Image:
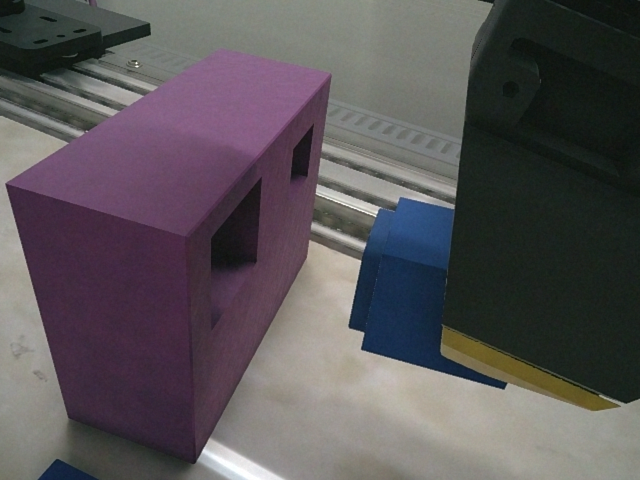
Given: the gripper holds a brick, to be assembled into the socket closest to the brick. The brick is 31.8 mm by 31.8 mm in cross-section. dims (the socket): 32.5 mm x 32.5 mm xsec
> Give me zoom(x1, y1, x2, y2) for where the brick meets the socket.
zoom(140, 60, 520, 440)
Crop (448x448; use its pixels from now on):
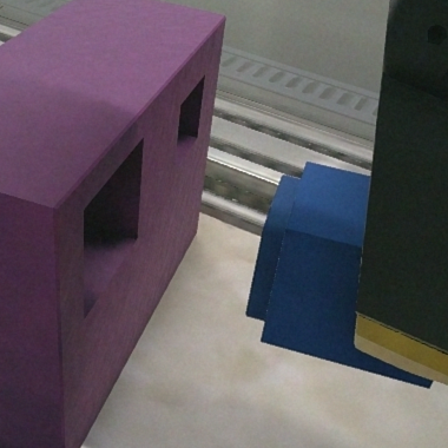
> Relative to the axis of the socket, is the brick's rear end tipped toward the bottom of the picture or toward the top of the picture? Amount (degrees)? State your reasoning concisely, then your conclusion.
Leading end at x=264, y=243
20 mm back along its center line: x=348, y=265
If it were straight, that would be at x=347, y=267
The difference has a component of 2.6 px toward the top of the picture
At about 4.34 px/mm, that's 2.6 / 4.34 = 0.6 mm
Its rear end leans asin(0.6 / 20) = 2° that way, so its leading end points toward the bottom of the picture
Answer: Up, 2°
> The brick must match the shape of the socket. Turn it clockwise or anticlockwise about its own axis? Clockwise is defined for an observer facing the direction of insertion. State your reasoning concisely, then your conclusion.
Across its leading end, its midline runs from x=254, y=287 to x=274, y=195
Matched to the socket, that would run from x=255, y=285 to x=273, y=197
So it's rolled about 4° clockwise
Answer: Anticlockwise
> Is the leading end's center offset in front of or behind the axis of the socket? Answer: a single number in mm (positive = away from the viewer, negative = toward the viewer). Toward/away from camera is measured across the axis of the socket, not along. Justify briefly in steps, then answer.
Leading end at x=264, y=243, socket at x=114, y=226
Gap along the axis ≈ 35.0 mm
Pushed straight in, it lands at x=126, y=204
Its miss has a component of 5.0 px away from the viewer
Scale that way ≈ 1.24 px/mm
Offset = 5.0 / 1.24 = 4.0 mm
Answer: 4.0
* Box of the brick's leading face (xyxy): [243, 169, 283, 322]
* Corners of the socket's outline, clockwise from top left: x=143, y=136, x=137, y=239, x=83, y=320, x=83, y=209
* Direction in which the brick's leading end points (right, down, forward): [-0.96, -0.24, 0.15]
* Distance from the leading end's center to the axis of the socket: 7.2 mm
